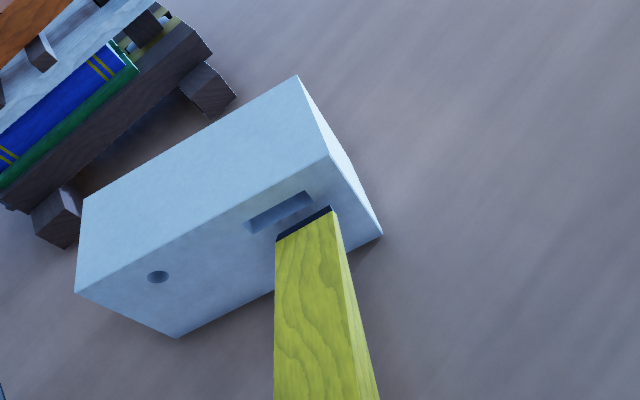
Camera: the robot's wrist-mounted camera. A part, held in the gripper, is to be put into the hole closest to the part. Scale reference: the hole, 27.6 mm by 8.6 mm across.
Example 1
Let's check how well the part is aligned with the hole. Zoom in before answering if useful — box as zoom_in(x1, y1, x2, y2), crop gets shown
zoom_in(140, 50, 490, 400)
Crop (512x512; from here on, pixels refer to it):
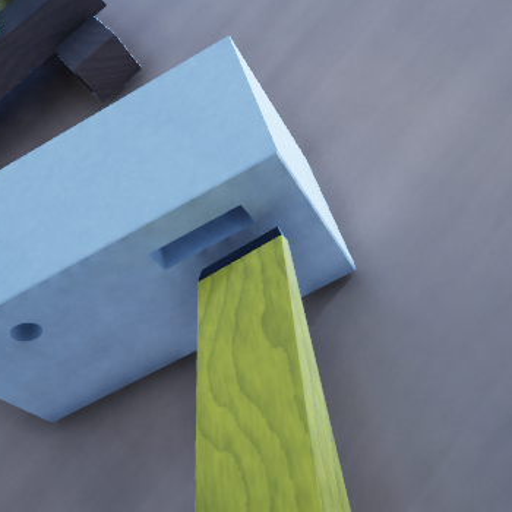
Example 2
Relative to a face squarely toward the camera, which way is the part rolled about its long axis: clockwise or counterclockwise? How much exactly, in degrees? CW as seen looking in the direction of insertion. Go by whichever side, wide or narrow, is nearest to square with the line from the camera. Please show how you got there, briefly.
Across its leading end, its midline runs from (202, 270) to (279, 226)
Square to the camera, that would run from (193, 254) to (287, 243)
So it's rolled about 30° counterclockwise
Answer: 30 deg counterclockwise
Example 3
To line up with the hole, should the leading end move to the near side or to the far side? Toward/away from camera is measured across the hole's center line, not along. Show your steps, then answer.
Leading end at (240, 248), hole at (201, 238)
Gap along the axis ≈ 5.0 mm
Pushed straight in, it lands at (235, 234)
Its miss has a component of 6.4 px to the far side
Scale that way ≈ 2.48 px/mm
Offset = 6.4 / 2.48 = 2.6 mm
Answer: near side
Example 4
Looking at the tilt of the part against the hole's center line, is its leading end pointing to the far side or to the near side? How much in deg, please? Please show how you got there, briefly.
If it were straight, the part would be seen about 51° from end-on
It's seen about 43° from end-on
Its rear end leans 51 - 43 = 8° to the near side, so its leading end points to the far side
Answer: 8 deg to the far side
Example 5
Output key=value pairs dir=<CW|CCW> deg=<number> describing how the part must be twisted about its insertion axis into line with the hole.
dir=CW deg=7
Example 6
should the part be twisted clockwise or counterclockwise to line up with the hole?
clockwise
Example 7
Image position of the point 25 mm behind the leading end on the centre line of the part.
(248, 323)
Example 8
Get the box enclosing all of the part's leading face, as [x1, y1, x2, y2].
[200, 224, 281, 272]
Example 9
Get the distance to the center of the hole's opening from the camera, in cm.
17.3 cm
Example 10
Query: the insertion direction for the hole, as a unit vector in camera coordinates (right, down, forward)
[-0.26, -0.72, 0.65]
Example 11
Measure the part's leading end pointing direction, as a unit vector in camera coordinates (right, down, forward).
[-0.10, -0.64, 0.76]
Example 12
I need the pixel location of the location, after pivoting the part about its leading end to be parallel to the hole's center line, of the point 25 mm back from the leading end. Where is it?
(266, 328)
